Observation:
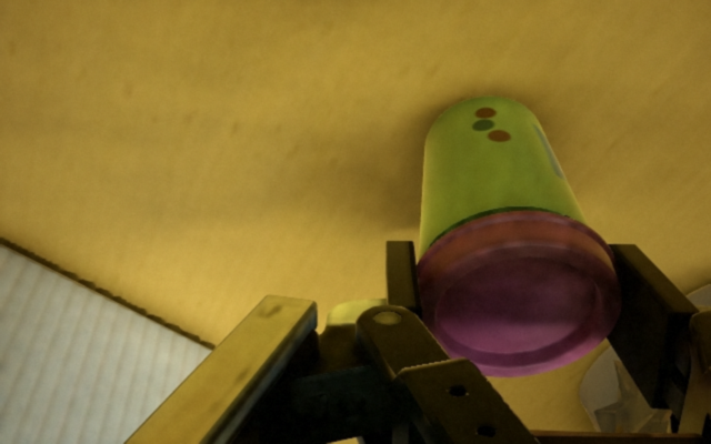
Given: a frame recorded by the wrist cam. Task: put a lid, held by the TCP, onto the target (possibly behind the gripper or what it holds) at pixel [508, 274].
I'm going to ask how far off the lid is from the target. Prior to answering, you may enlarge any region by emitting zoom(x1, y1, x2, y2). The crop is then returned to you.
zoom(300, 134, 610, 444)
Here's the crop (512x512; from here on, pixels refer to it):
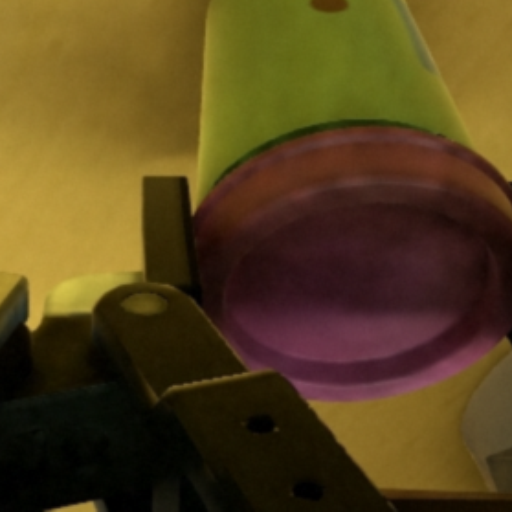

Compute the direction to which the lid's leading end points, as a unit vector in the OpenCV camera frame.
[0.02, -0.65, 0.76]

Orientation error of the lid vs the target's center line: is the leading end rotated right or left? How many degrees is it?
left, 1 deg

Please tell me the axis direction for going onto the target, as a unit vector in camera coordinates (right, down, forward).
[0.03, -0.67, 0.74]

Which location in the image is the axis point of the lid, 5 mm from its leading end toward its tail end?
(354, 279)

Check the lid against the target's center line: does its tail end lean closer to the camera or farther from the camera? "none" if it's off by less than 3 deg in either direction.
none

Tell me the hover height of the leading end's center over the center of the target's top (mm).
6 mm

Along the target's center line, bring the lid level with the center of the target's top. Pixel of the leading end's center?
(342, 222)

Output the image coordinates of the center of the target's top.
(343, 231)

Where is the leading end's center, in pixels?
(348, 253)

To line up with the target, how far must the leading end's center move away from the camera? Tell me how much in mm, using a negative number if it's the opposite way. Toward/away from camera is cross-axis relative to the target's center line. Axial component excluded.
2

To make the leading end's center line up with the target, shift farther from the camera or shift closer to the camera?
farther

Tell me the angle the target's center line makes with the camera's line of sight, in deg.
47 deg

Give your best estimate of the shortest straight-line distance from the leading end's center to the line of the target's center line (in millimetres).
2 mm
